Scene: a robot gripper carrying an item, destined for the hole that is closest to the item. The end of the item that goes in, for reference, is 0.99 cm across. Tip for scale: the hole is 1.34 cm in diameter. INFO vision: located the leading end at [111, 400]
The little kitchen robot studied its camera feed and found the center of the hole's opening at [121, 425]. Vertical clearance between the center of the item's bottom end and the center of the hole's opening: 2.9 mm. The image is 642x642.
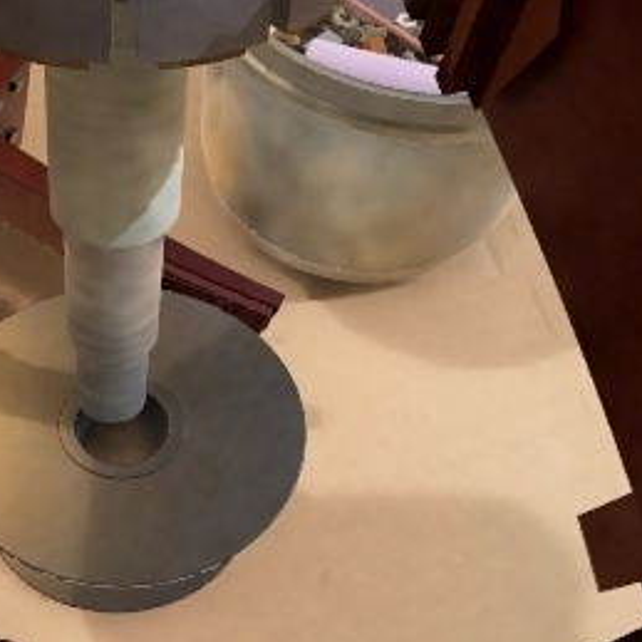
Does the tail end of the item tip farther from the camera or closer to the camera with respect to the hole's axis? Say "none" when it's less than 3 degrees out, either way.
farther

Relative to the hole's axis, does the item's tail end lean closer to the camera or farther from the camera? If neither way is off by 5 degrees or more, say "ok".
farther

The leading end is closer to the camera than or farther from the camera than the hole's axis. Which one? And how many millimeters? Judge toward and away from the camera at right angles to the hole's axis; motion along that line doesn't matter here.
3.5 mm farther

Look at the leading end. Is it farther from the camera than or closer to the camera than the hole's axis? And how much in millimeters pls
3.5 mm farther
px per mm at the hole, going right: 6.8

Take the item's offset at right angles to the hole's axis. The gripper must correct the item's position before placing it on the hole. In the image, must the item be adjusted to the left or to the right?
To the right

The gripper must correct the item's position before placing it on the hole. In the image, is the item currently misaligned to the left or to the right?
To the left
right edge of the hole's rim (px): [168, 425]
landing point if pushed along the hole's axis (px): [111, 406]
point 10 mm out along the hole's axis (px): [123, 406]
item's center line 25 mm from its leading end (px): [112, 307]
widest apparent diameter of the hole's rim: 93 px
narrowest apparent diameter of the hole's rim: 75 px
